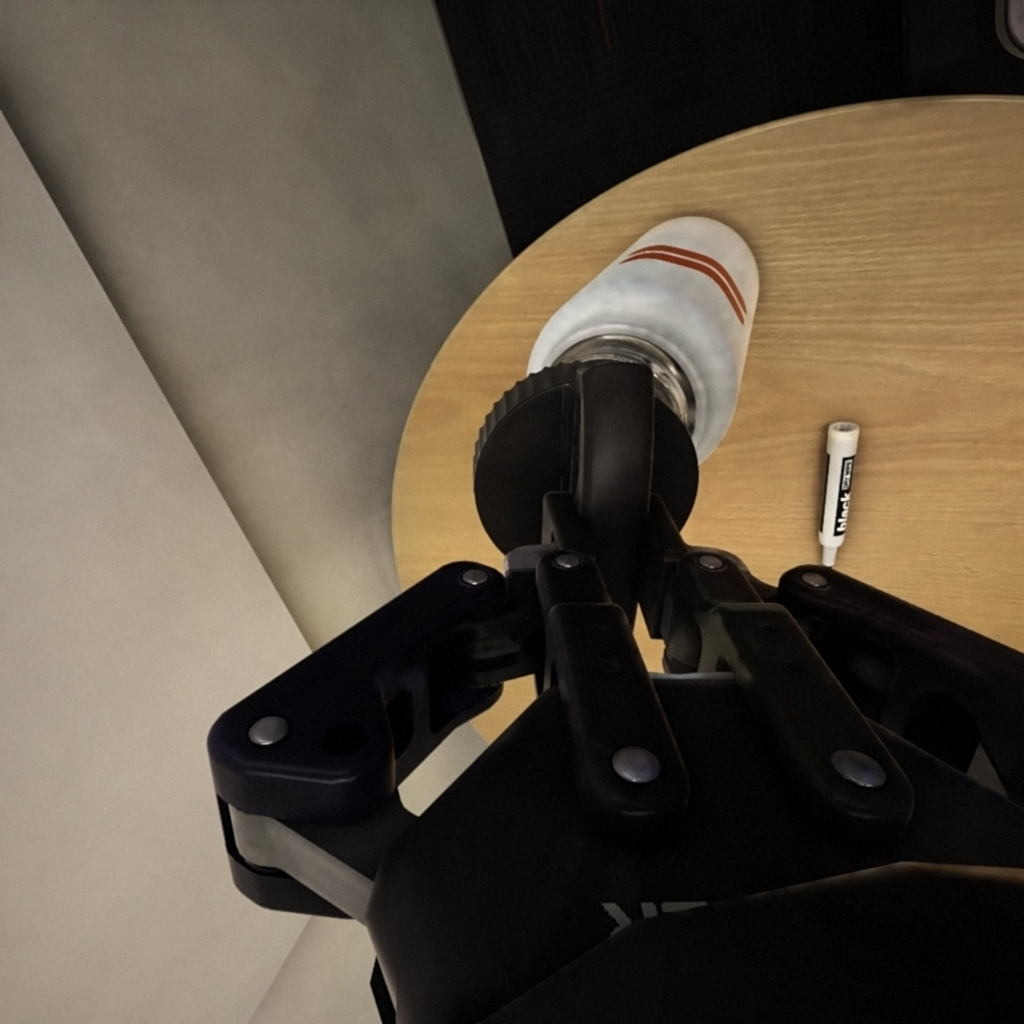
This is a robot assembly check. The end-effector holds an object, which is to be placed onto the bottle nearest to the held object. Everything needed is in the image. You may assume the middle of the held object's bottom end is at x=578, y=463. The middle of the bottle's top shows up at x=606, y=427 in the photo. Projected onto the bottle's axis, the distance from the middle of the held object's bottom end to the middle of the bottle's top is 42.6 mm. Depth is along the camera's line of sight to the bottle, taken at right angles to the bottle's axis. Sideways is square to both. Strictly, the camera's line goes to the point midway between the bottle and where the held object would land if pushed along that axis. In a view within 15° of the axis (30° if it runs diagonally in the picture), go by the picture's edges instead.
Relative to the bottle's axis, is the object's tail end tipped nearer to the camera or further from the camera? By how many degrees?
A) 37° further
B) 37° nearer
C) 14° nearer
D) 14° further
C
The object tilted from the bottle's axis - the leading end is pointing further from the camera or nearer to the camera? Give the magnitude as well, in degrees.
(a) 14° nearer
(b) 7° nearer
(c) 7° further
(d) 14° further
d
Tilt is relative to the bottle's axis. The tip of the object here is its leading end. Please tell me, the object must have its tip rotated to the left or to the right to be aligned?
To the right.
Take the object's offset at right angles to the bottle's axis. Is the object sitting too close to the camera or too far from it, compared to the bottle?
Too close
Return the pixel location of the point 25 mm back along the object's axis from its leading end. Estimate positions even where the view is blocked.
x=588, y=496
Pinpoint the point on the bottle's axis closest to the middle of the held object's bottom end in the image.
x=576, y=478
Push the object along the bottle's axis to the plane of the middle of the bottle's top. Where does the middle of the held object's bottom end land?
x=608, y=414
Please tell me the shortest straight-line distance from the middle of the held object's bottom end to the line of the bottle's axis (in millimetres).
6
